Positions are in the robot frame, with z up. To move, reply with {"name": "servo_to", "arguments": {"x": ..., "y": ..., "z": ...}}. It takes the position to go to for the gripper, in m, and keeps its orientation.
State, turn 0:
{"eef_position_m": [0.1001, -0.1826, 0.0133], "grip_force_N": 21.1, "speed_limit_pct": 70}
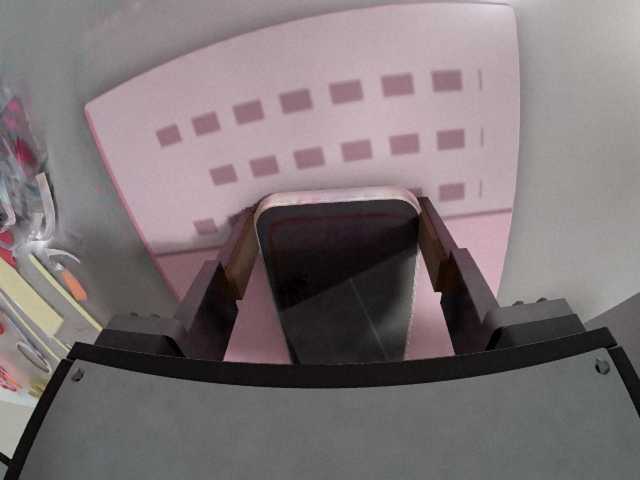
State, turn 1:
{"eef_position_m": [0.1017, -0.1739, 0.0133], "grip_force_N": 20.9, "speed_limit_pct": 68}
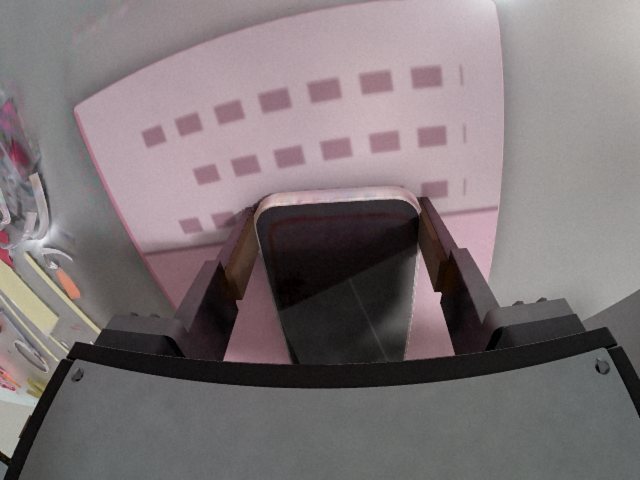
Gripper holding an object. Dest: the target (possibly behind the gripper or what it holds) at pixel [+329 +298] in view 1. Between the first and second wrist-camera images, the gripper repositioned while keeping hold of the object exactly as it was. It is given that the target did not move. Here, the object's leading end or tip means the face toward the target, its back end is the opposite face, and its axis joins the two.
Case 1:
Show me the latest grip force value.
20.9 N
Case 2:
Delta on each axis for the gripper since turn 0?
[0.0016, 0.0087, 0.0000]
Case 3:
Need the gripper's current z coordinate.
0.0133 m
